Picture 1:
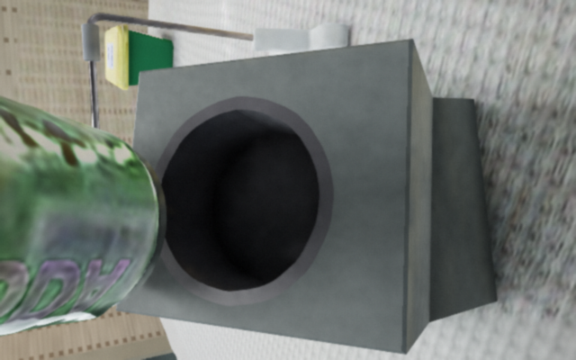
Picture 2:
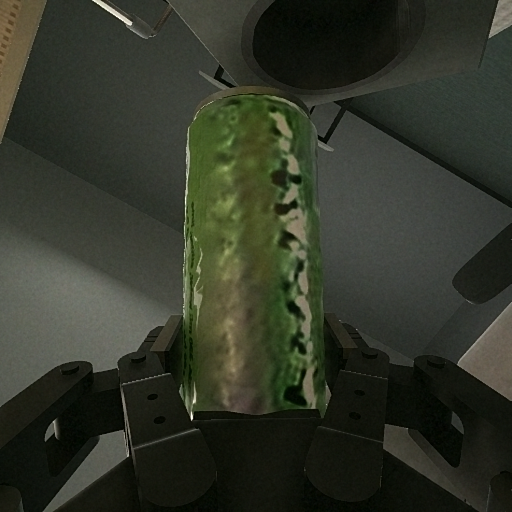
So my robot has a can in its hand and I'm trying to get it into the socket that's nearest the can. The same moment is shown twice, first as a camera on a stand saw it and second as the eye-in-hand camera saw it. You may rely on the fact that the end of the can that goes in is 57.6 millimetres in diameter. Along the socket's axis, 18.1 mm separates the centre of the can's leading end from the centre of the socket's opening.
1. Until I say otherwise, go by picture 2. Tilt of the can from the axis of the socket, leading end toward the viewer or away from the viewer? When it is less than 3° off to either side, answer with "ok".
ok
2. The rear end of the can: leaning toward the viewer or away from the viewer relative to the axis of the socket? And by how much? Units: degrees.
Toward, 1°
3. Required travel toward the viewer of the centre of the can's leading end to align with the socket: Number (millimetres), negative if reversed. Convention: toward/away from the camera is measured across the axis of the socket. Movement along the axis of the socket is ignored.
22.3
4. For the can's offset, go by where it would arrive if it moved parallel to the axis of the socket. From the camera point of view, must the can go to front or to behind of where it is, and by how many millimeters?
To front, 22.3 mm
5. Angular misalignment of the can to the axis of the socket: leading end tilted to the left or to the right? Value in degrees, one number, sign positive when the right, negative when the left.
-1
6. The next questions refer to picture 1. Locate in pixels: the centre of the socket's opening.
(232, 198)
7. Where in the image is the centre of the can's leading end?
(98, 224)
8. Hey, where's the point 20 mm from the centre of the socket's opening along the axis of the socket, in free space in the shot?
(196, 191)
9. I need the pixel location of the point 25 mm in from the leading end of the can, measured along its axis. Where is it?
(26, 218)
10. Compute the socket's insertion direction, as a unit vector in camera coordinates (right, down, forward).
[0.39, 0.14, 0.91]
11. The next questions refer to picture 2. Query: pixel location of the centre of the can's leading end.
(252, 121)
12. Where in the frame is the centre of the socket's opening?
(328, 44)
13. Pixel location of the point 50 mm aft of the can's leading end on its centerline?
(252, 230)
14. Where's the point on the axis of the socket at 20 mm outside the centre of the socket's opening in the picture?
(329, 93)
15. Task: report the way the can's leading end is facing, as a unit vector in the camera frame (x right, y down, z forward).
[-0.01, -0.99, 0.14]
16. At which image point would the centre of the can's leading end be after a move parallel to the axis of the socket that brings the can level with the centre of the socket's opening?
(252, 84)
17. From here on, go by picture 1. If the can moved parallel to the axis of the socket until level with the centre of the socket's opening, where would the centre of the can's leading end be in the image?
(138, 226)
